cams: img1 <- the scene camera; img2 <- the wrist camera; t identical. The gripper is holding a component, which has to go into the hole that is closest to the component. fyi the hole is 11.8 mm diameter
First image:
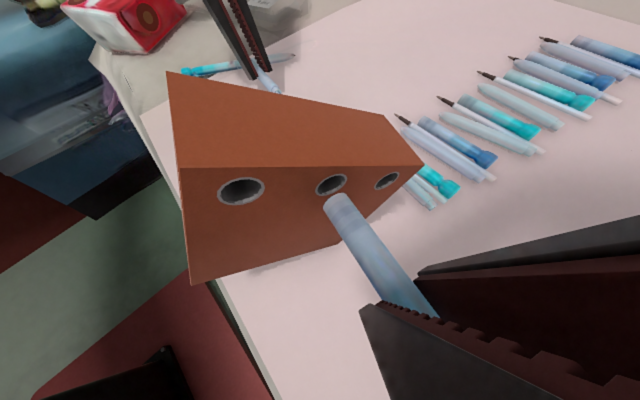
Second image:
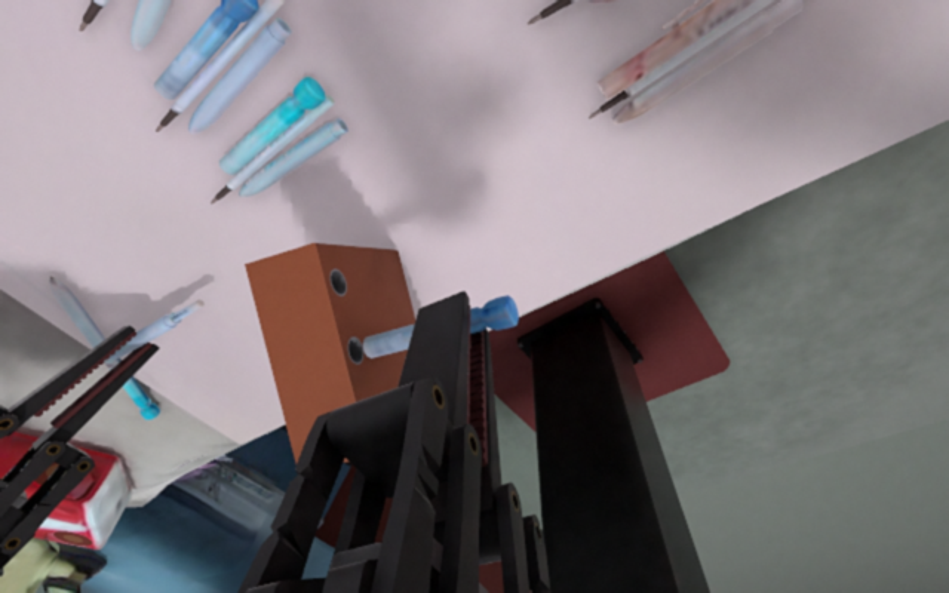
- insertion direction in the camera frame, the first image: [-0.40, -0.81, 0.43]
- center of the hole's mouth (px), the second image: (355, 350)
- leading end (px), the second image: (370, 347)

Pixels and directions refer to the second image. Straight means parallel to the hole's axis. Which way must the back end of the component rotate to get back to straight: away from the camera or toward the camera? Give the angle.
Away from the camera, 8°
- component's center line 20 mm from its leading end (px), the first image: (365, 245)
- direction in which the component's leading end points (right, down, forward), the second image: [-0.89, 0.25, 0.37]
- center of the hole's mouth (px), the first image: (331, 185)
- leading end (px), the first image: (334, 202)
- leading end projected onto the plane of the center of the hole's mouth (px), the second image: (358, 350)
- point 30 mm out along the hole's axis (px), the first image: (369, 256)
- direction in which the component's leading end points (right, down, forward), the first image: [-0.48, -0.72, 0.50]
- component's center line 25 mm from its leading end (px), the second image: (413, 336)
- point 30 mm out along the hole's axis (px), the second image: (412, 337)
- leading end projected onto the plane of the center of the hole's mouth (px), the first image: (328, 189)

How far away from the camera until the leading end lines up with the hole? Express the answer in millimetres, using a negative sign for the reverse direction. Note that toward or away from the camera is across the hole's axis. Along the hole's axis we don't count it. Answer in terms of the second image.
-2.4

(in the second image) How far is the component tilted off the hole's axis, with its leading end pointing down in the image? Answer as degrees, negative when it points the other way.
1

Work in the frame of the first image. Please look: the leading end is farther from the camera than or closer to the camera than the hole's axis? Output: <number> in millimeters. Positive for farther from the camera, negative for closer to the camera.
1.6

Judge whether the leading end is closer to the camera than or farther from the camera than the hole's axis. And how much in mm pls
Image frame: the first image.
1.6 mm farther
